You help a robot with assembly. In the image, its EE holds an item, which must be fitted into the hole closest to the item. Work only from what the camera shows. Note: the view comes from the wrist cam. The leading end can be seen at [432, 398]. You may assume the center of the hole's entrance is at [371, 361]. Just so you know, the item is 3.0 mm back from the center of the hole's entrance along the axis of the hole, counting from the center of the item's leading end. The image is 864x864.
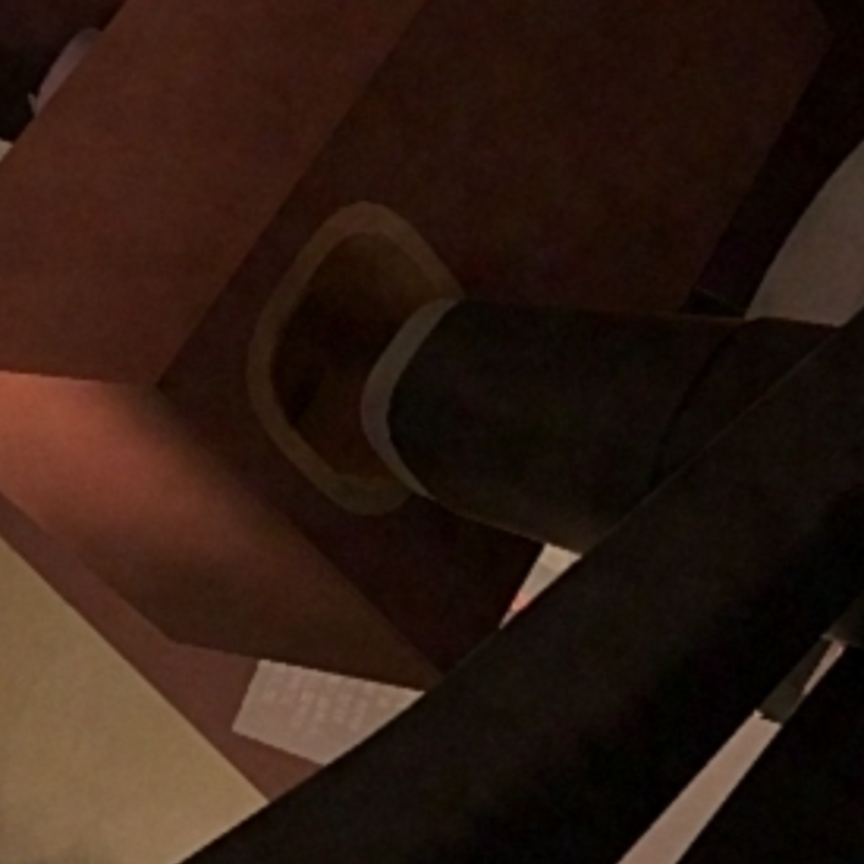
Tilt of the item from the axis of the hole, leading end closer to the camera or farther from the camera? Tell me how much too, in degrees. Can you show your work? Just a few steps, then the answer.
If it were straight, the item would be seen about 45° from end-on
It's seen about 43° from end-on
Its back end leans 45 - 43 = 2° closer to the camera, so its leading end points farther from the camera
=> farther, 2°

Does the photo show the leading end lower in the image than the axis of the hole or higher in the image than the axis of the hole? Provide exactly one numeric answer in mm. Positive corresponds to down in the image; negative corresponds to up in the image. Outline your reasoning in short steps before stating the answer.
Leading end at [432, 398], hole at [371, 361]
Gap along the axis ≈ 3.0 mm
Pushed straight in, it lands at [398, 394]
Its miss has a component of 31.3 px down in the image
Scale that way ≈ 16.2 px/mm
Offset = 31.3 / 16.2 = 1.9 mm
=> 1.9

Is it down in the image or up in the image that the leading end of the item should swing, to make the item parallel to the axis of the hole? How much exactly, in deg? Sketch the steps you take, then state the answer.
Leading end at [432, 398]
10 mm back along its center line: [549, 423]
If it were straight, that would be at [555, 409]
The difference has a component of 14.0 px down in the image
At about 16.99 px/mm, that's 14.0 / 16.99 = 0.8 mm
Its back end leans asin(0.8 / 10) = 5° that way, so its leading end points up in the image
=> down, 5°

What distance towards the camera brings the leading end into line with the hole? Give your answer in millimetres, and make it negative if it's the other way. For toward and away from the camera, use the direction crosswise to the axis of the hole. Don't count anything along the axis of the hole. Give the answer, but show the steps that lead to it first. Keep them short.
Leading end at [432, 398], hole at [371, 361]
Gap along the axis ≈ 3.0 mm
Pushed straight in, it lands at [398, 394]
Its miss has a component of 29.5 px farther from the camera
Scale that way ≈ 11.98 px/mm
Offset = 29.5 / 11.98 = 2.5 mm
=> 2.5

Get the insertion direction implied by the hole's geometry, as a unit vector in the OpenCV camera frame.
[-0.83, -0.10, 0.54]

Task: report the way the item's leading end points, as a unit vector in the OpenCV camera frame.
[-0.80, -0.18, 0.57]

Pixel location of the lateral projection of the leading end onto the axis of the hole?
[406, 363]
